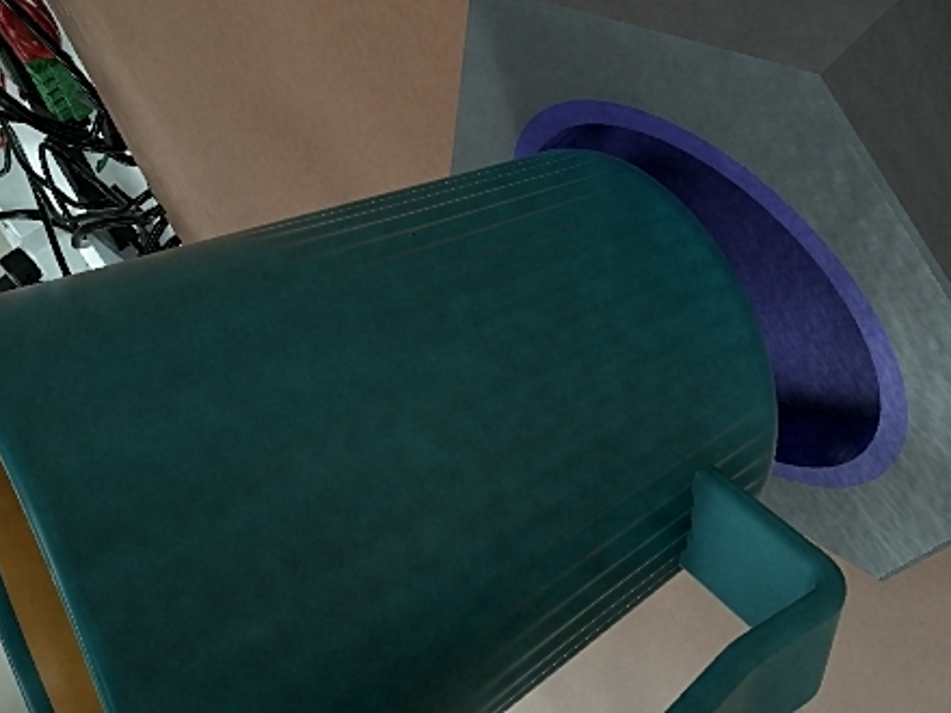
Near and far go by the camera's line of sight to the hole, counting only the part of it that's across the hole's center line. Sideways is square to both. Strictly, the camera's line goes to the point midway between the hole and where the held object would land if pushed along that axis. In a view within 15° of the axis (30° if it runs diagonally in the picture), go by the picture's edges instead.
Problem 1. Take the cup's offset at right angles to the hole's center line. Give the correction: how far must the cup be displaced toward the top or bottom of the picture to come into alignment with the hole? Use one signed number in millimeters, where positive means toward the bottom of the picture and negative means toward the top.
+3.2 mm

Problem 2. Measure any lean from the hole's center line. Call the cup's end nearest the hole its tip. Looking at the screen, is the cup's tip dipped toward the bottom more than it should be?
Yes

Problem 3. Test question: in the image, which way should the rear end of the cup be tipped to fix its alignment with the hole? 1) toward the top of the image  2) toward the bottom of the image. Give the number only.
2

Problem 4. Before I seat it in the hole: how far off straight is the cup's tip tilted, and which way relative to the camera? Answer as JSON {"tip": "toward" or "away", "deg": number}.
{"tip": "away", "deg": 13}

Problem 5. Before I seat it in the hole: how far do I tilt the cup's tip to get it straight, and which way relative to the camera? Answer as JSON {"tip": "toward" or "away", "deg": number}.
{"tip": "toward", "deg": 13}
